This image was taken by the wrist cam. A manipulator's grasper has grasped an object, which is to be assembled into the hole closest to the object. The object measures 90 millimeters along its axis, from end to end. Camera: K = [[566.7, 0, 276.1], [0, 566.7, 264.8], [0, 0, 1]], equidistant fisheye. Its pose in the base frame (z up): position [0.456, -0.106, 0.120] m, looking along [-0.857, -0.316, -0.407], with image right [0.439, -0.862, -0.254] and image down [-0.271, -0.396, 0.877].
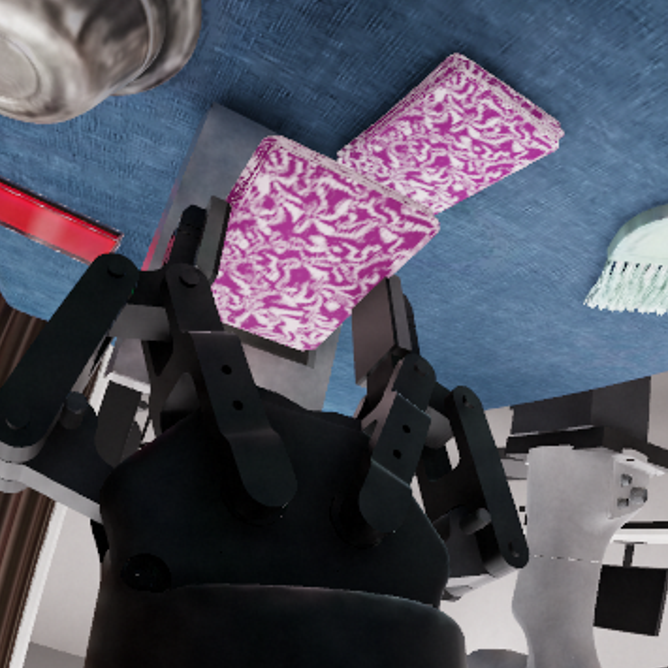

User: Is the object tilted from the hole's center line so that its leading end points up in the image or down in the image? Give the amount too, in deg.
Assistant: down, 15°
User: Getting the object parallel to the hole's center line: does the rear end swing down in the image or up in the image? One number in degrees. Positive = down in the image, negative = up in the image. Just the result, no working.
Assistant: 15
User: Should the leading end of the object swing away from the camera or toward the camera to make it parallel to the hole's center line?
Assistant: away
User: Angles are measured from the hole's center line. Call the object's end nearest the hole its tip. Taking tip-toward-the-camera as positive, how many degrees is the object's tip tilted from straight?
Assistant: 10 degrees
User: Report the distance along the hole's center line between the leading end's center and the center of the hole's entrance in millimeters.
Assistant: 4.2 mm
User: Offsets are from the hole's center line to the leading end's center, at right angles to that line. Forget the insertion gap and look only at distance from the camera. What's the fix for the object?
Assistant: Move it away from the camera.
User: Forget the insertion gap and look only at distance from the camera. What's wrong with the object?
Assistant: Too close to the camera.
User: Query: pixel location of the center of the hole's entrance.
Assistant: [242, 331]
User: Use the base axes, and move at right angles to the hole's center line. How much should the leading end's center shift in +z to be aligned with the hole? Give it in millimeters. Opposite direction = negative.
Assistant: 1.1
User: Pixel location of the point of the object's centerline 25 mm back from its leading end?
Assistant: [267, 292]
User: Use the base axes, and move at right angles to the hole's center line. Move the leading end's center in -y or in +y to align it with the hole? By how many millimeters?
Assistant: -y, 3.0 mm
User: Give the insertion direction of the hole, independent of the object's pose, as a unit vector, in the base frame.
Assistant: [-1.00, 0.00, 0.00]
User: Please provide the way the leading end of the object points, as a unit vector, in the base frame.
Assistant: [-0.95, -0.07, 0.30]
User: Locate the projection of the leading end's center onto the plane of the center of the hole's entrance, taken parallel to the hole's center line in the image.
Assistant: [236, 326]
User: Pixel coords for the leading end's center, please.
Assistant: [240, 324]
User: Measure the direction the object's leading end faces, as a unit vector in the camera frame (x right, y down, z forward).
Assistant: [-0.44, 0.55, 0.71]
